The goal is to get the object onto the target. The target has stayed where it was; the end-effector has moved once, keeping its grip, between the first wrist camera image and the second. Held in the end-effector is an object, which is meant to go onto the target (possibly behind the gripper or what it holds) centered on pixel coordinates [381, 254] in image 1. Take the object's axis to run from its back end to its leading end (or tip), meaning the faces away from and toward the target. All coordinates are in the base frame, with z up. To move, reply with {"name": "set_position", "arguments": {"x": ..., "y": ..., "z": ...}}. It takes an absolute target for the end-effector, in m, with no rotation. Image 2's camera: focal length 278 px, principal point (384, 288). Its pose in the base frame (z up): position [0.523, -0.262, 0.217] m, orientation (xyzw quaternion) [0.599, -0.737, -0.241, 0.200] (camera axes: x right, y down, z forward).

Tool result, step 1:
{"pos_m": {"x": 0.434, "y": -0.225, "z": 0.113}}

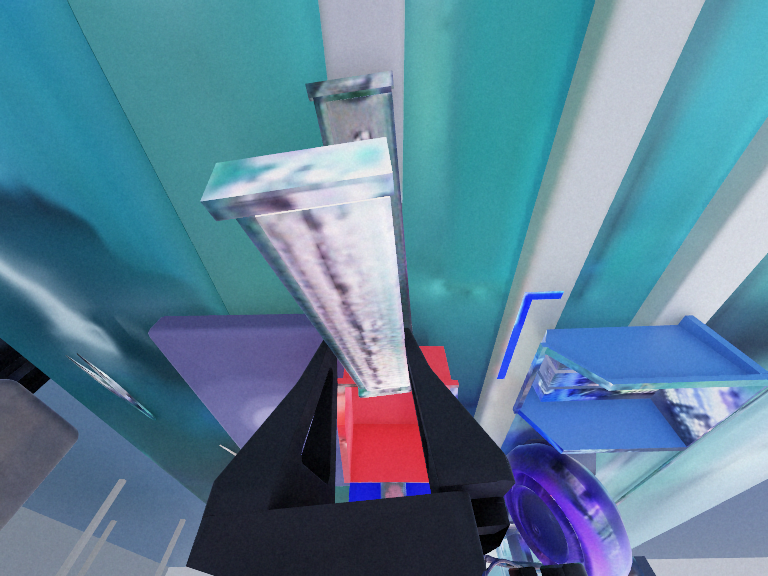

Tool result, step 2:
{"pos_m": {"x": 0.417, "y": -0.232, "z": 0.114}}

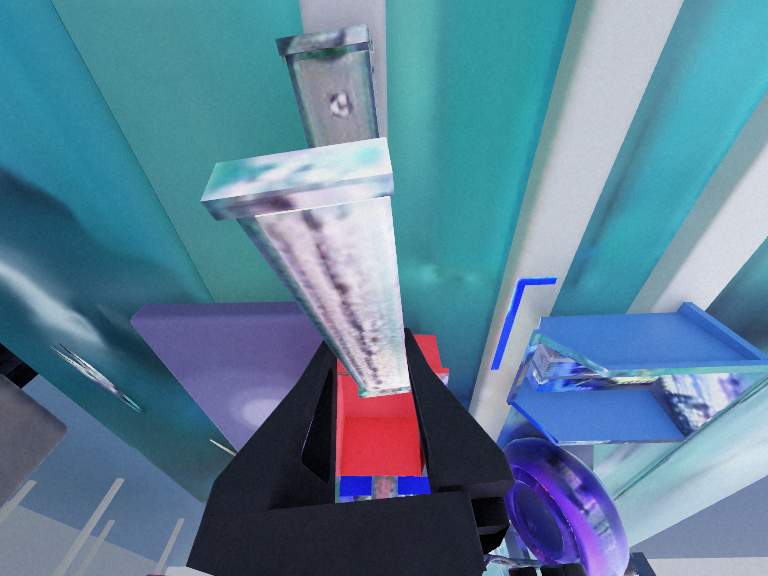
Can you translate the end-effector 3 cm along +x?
{"name": "set_position", "arguments": {"x": 0.447, "y": -0.232, "z": 0.114}}

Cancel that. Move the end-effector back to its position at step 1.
{"name": "set_position", "arguments": {"x": 0.434, "y": -0.225, "z": 0.113}}
